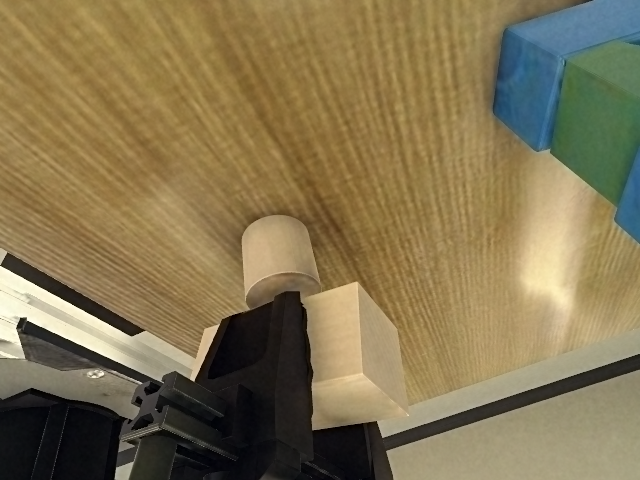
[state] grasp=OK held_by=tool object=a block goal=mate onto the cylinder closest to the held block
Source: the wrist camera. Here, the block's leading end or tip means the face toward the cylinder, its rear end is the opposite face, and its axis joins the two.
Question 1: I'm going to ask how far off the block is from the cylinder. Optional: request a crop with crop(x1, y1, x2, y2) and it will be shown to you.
crop(130, 120, 450, 440)
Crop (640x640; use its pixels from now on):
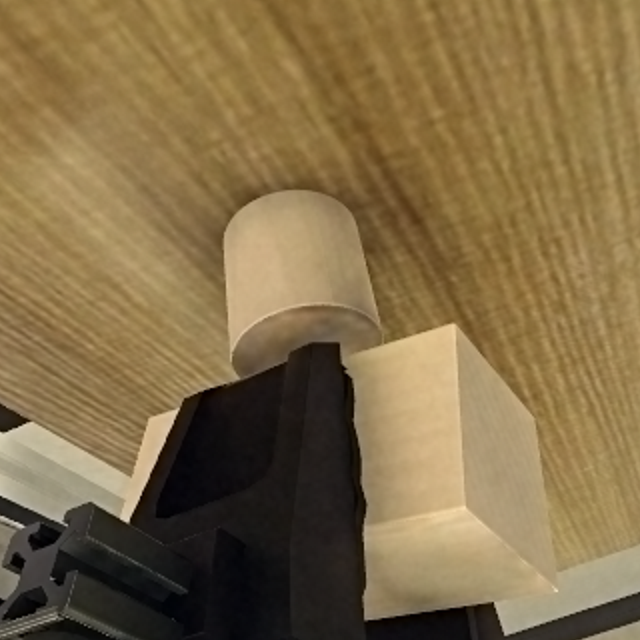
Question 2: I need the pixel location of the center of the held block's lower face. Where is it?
(337, 416)
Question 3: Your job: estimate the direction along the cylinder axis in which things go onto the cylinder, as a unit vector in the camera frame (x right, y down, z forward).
[-0.19, -0.71, 0.68]
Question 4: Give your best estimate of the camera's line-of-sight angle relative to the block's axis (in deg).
59 degrees
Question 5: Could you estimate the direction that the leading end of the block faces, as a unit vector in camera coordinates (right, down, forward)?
[0.05, -0.71, 0.71]
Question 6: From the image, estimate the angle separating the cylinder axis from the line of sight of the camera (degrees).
55 degrees
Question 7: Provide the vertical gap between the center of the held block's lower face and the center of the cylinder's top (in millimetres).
14.0 mm
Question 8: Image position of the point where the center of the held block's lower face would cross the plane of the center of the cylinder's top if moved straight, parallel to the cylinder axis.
(326, 351)
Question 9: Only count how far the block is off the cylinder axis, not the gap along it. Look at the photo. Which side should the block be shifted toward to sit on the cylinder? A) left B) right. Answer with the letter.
A
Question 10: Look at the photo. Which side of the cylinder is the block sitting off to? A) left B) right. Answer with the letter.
B
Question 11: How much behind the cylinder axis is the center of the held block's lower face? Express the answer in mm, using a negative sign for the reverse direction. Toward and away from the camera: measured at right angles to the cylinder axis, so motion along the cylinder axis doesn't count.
0.1
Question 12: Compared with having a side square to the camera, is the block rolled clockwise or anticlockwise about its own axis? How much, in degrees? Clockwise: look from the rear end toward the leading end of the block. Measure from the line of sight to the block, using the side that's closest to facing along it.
Anticlockwise, 36 degrees
